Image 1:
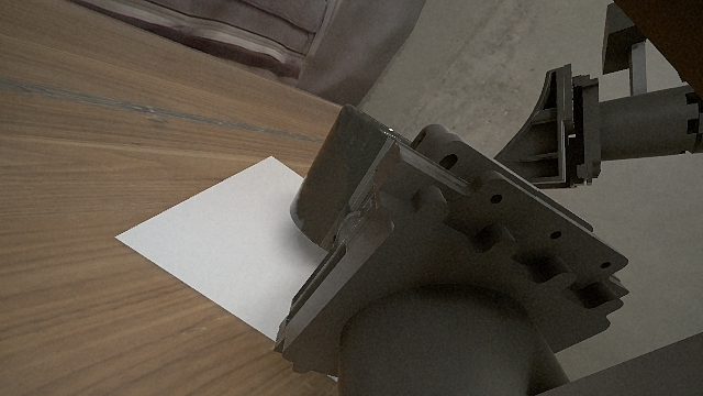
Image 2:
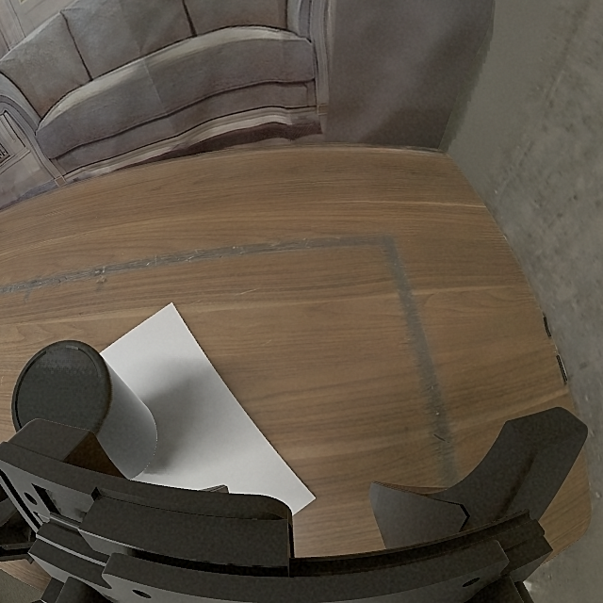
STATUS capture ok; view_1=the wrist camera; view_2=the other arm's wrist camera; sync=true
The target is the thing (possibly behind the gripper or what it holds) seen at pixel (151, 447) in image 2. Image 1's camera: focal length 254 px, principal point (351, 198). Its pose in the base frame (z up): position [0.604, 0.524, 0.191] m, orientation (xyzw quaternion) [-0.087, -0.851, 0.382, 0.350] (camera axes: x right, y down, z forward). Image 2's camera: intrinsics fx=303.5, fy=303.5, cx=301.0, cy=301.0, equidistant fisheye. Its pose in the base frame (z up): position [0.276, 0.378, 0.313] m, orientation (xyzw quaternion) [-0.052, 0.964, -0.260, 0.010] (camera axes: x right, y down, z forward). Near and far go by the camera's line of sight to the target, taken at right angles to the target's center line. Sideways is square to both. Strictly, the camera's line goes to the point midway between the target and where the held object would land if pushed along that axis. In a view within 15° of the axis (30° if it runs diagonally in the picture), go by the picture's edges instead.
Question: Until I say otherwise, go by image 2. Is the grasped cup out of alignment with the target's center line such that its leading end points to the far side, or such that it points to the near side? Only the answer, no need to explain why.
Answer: Far side
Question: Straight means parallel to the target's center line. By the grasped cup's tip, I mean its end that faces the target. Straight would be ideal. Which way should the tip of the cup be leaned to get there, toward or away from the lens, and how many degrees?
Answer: Toward the lens, 5°
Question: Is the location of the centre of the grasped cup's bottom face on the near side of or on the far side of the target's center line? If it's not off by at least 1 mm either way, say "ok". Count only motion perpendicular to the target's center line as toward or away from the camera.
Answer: Far side
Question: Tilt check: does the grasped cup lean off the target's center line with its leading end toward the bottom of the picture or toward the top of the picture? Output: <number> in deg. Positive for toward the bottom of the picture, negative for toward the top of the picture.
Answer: 9
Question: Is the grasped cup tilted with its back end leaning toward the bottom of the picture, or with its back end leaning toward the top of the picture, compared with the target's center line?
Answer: Up
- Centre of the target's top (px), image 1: (327, 255)
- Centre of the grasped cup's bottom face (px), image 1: (332, 227)
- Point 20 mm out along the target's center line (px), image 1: (336, 243)
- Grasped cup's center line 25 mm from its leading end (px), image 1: (345, 206)
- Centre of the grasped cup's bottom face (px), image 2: (114, 436)
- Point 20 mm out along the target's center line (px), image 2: (143, 445)
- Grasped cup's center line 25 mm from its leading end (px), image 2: (102, 429)
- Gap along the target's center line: 0.045 m
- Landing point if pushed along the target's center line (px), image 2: (136, 441)
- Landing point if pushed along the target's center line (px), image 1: (311, 255)
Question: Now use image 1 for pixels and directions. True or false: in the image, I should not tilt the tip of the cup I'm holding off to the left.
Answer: False
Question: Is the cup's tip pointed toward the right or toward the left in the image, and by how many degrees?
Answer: Toward the right, 5°
